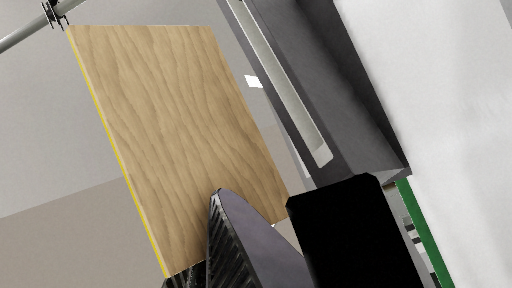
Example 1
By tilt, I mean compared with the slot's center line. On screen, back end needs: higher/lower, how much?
Higher, 10°
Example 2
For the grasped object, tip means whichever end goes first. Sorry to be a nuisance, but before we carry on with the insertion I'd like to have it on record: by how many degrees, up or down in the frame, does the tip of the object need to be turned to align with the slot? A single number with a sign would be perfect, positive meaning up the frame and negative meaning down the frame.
-10°
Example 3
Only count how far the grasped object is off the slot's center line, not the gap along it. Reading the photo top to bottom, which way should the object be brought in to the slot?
Toward the top
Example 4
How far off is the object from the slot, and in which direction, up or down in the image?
20 mm down
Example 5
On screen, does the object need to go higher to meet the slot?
Yes
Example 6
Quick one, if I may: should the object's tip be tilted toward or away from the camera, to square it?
Toward
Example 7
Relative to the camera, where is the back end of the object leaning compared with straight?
Toward the camera
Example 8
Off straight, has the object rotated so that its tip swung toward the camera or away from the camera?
Away from the camera
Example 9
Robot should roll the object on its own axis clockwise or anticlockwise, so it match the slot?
anticlockwise
